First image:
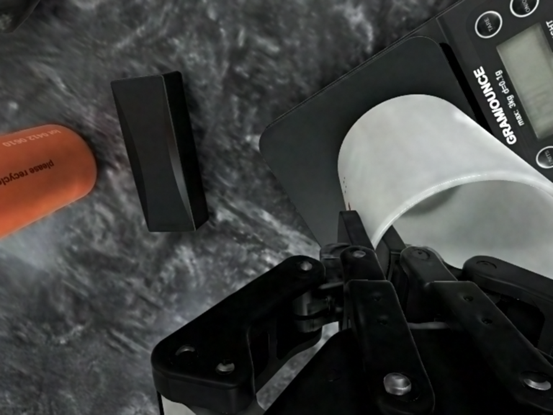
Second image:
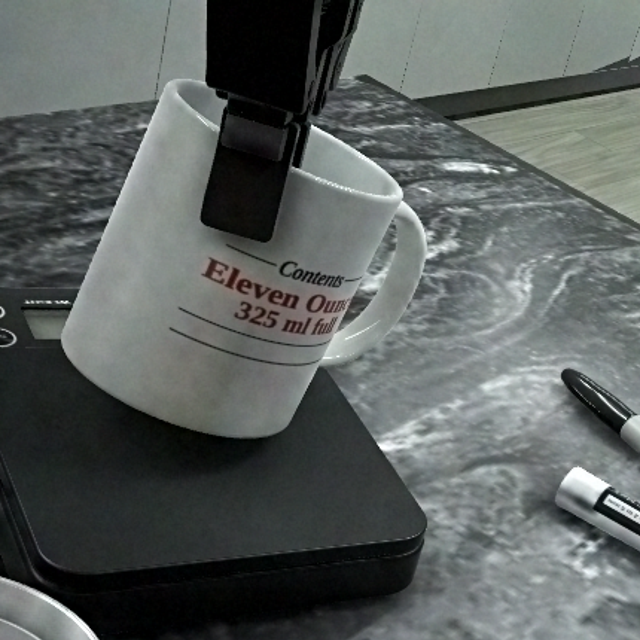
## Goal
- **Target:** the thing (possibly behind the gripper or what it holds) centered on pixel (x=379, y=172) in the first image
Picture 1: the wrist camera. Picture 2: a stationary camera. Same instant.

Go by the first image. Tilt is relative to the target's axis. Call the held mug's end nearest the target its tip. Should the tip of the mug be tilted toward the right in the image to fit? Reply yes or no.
yes

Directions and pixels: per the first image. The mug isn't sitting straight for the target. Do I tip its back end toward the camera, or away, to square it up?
Toward

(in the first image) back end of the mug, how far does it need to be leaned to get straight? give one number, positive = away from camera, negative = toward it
-13.0°

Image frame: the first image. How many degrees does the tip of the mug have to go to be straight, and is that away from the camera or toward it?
13.0°, away from the camera

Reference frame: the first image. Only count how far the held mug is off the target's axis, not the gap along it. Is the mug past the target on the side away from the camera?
No

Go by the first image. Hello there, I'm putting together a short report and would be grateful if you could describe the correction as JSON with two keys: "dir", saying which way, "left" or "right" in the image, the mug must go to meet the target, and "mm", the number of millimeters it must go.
{"dir": "left", "mm": 16}
